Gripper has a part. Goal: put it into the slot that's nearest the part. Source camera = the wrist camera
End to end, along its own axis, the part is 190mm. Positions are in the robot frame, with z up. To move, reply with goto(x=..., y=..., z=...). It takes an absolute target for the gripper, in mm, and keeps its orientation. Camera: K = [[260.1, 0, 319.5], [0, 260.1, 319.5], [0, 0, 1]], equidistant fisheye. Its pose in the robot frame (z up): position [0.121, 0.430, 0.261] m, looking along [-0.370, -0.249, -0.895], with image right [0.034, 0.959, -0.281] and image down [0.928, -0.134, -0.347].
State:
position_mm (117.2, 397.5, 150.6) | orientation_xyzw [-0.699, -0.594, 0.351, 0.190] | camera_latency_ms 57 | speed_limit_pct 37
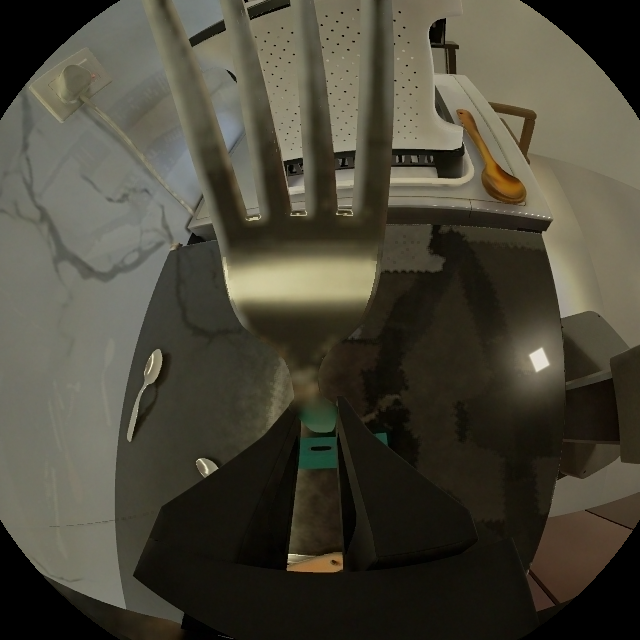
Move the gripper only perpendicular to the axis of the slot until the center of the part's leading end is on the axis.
goto(x=117.3, y=392.6, z=151.6)
